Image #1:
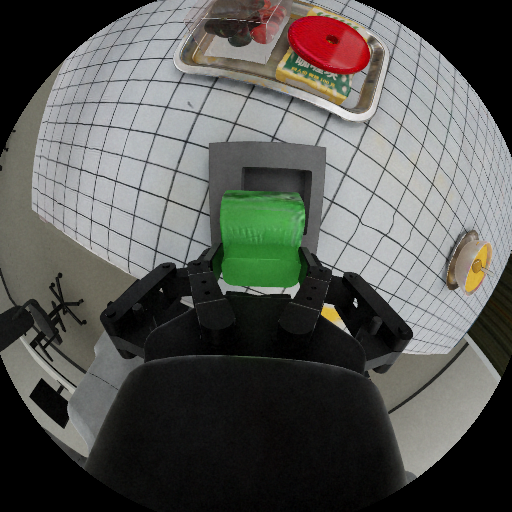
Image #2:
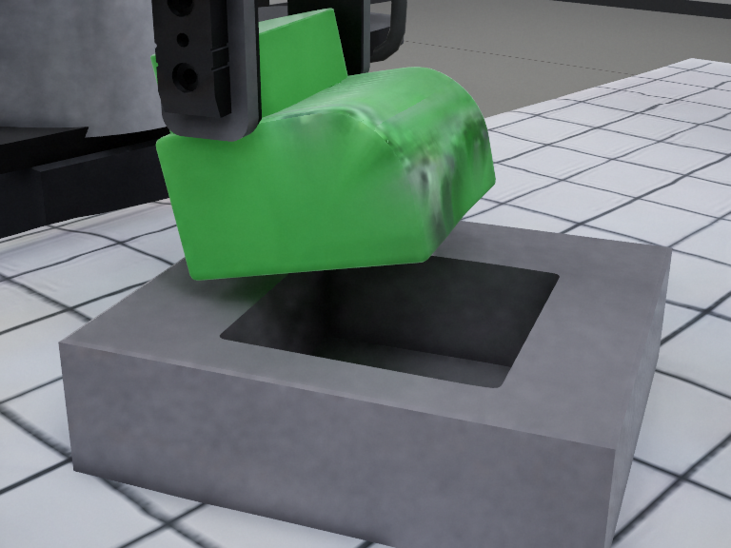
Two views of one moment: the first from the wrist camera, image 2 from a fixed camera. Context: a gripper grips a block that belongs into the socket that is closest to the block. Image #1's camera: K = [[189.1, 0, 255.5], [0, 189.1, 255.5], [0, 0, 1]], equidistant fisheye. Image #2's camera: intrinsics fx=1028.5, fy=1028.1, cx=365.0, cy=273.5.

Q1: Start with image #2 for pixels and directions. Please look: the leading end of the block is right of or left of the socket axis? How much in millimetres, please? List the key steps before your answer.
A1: Leading end at (351, 230), socket at (399, 303)
Gap along the axis ≈ 11.9 mm
Pushed straight in, it lands at (351, 273)
Its miss has a component of 48.3 px left
Scale that way ≈ 3.89 px/mm
Offset = 48.3 / 3.89 = 12.4 mm
Answer: left, 12.4 mm

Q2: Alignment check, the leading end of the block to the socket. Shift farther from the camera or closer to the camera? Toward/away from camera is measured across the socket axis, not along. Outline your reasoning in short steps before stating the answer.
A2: Leading end at (351, 230), socket at (399, 303)
Gap along the axis ≈ 11.9 mm
Pushed straight in, it lands at (351, 273)
Its miss has a component of 29.9 px farther from the camera
Scale that way ≈ 1.53 px/mm
Offset = 29.9 / 1.53 = 19.5 mm
Answer: closer

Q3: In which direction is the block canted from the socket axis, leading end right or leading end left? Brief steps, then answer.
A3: Leading end at (351, 230)
50 mm back along its center line: (308, 39)
If it were straight, that would be at (351, 37)
The difference has a component of 43.5 px left
At about 4.09 px/mm, that's 43.5 / 4.09 = 10.6 mm
Its rear end leans asin(10.6 / 50) = 12° that way, so its leading end points right
Answer: right
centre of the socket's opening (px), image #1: (276, 202)
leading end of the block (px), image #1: (260, 222)
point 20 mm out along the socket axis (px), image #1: (277, 204)
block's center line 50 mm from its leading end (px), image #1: (259, 253)
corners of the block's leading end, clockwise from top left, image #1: (225, 189), (298, 192), (290, 251), (229, 248)
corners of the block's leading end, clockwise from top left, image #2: (186, 283), (295, 206), (498, 183), (427, 264)
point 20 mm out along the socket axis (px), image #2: (400, 227)
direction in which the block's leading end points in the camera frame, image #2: [0.21, 0.93, 0.30]
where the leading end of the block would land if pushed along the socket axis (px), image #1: (261, 219)

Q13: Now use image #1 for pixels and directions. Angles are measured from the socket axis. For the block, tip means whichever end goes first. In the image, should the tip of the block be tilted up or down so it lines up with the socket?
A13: down
